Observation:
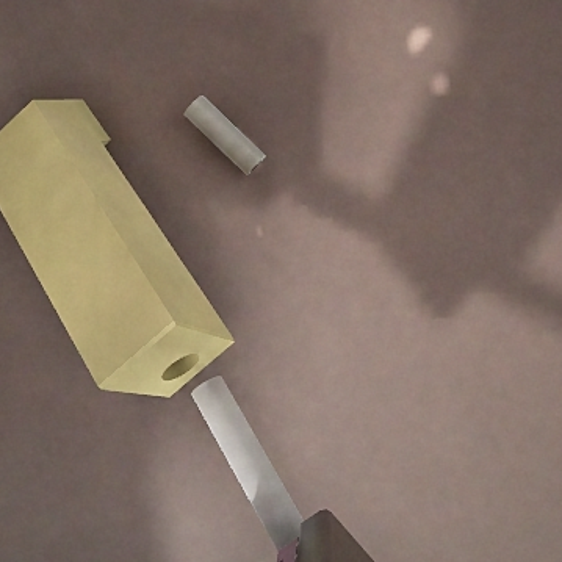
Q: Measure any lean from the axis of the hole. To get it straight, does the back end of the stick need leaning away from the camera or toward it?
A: Toward the camera

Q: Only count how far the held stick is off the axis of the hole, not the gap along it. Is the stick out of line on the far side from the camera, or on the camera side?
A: On the far side from the camera, 4.6 mm.

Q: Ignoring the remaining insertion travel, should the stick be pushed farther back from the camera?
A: No.

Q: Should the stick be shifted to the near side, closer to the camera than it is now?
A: Yes

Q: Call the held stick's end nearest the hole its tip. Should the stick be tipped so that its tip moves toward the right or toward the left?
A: Its tip should move toward the left.

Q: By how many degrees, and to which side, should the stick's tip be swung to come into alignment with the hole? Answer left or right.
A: 3 degrees, left

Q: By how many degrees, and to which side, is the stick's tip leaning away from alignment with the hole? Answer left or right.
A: 3 degrees, right

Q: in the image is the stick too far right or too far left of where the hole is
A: too far right
